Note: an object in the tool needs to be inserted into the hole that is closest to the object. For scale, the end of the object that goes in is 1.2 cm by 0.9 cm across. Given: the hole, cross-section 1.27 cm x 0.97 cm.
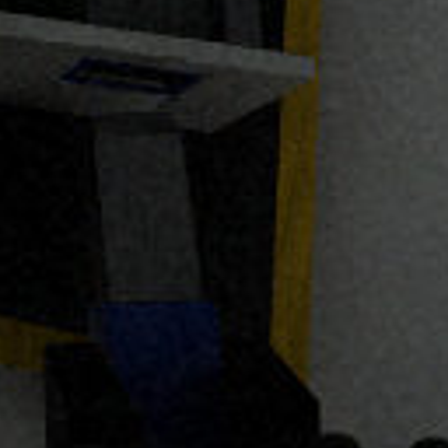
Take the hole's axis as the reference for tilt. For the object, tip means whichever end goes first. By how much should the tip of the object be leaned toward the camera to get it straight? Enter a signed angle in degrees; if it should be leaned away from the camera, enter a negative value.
-5°
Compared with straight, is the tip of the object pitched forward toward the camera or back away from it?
The tip is pitched forward toward the camera.
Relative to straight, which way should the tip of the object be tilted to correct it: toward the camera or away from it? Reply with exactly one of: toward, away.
away
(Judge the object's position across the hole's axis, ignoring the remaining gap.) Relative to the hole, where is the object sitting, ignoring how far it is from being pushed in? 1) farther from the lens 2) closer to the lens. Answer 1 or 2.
2
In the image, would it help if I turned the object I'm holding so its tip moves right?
Yes
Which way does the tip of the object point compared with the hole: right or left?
Left
